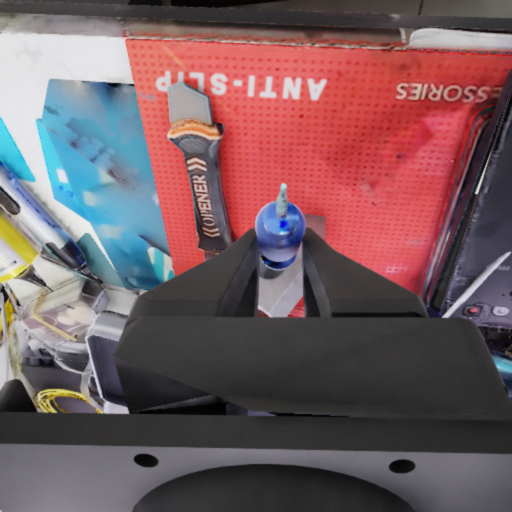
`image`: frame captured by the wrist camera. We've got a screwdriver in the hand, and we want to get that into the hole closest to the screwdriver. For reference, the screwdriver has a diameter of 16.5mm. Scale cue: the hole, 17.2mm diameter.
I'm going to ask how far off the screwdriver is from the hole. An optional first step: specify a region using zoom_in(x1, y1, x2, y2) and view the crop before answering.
zoom_in(200, 170, 380, 350)
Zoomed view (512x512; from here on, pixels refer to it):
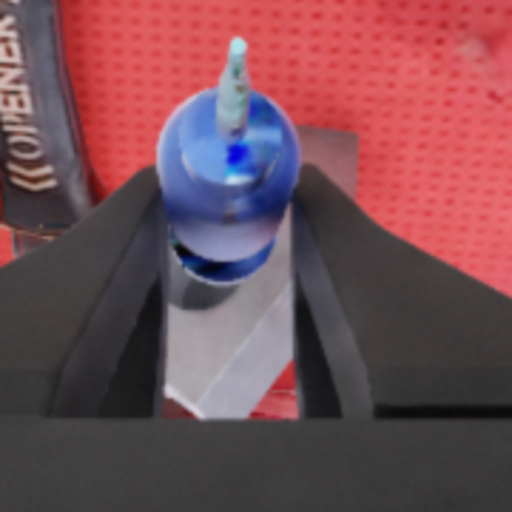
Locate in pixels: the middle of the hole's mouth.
[198, 263]
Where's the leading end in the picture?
[222, 234]
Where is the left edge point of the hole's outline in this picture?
[149, 267]
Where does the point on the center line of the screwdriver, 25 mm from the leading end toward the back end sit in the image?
[224, 213]
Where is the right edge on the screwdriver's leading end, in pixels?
[274, 231]
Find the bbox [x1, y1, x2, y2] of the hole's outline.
[150, 217, 246, 311]
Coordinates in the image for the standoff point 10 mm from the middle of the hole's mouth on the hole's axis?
[184, 244]
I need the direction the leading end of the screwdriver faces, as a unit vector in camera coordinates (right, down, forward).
[0.04, 0.11, 0.99]
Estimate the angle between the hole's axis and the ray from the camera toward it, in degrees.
23
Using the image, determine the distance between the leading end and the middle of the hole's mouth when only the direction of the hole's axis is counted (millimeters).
18.5
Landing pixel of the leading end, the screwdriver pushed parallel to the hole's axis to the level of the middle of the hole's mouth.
[245, 271]
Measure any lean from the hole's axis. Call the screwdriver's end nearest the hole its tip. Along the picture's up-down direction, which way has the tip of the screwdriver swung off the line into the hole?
Upward
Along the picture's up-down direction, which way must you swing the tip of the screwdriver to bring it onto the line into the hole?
Downward
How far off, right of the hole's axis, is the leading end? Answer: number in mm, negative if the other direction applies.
8.3
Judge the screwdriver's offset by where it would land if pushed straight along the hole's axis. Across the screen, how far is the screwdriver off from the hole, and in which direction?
8.3 mm to the right
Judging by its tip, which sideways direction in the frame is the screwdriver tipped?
Left
